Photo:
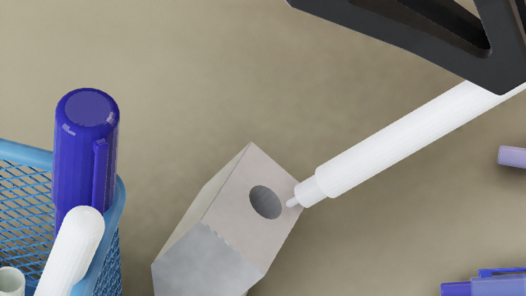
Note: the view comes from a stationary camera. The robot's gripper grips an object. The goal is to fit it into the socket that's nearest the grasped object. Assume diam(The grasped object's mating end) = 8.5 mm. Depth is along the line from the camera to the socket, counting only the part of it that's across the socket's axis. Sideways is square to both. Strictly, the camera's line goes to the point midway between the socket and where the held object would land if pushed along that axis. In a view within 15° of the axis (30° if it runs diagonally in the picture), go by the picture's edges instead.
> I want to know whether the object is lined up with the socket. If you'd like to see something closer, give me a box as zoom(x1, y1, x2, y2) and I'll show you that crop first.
zoom(240, 110, 380, 250)
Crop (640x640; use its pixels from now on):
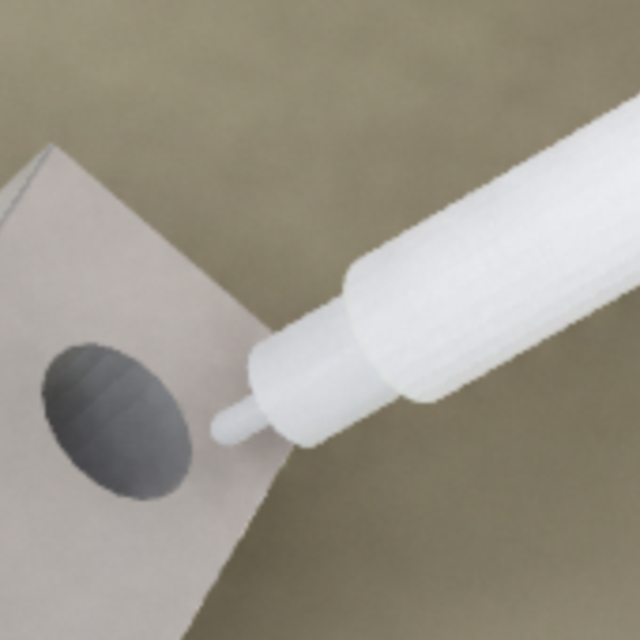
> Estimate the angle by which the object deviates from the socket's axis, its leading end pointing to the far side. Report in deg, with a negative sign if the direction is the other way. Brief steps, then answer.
If it were straight, the object would be seen about 49° from end-on
It's seen about 59° from end-on
Its tail end leans 59 - 49 = 10° to the far side, so its leading end points to the near side
Final answer: -10
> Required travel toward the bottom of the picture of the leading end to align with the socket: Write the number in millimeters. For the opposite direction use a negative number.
-5.6
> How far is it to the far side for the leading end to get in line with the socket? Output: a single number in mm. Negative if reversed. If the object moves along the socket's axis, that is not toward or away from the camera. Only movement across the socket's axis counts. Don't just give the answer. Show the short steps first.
Leading end at [214, 436], socket at [117, 421]
Gap along the axis ≈ 2.0 mm
Pushed straight in, it lands at [199, 449]
Its miss has a component of 43.6 px to the far side
Scale that way ≈ 8.98 px/mm
Offset = 43.6 / 8.98 = 4.9 mm
Final answer: -4.9
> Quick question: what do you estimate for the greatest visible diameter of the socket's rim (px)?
180
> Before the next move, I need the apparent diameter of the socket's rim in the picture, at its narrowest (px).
119
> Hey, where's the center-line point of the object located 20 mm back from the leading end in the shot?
[418, 318]
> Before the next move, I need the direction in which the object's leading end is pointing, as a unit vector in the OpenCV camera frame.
[-0.74, 0.45, 0.51]
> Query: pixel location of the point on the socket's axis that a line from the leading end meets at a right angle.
[132, 408]
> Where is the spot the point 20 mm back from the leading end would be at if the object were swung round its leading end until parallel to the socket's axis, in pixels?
[369, 299]
